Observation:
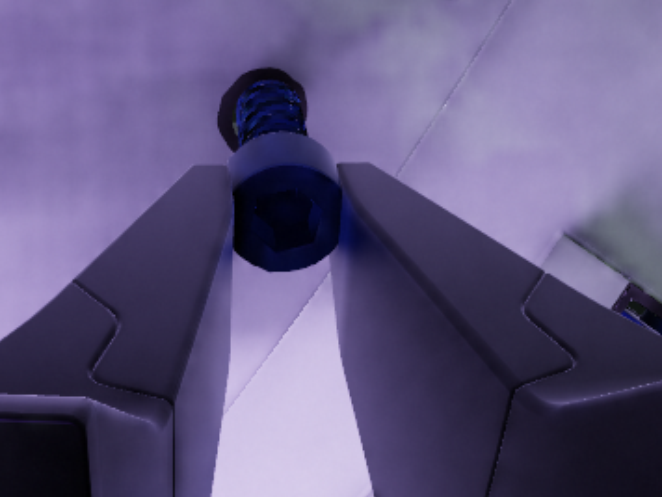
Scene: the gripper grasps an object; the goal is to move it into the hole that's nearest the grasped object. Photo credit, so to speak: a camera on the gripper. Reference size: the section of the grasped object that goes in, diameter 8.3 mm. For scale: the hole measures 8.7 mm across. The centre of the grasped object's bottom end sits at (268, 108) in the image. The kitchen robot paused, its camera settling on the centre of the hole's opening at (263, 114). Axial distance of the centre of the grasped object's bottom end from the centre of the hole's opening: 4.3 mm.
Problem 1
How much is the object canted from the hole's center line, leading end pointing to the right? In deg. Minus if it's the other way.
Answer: 17

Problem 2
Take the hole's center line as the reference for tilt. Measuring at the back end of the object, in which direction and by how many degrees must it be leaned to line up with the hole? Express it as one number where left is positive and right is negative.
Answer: -17°

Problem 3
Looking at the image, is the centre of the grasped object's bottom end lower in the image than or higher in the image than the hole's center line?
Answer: higher
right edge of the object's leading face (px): (300, 109)
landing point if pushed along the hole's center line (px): (256, 97)

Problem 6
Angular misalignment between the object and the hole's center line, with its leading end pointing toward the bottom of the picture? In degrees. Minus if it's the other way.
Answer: -5
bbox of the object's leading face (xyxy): [235, 77, 300, 137]
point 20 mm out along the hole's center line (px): (324, 170)
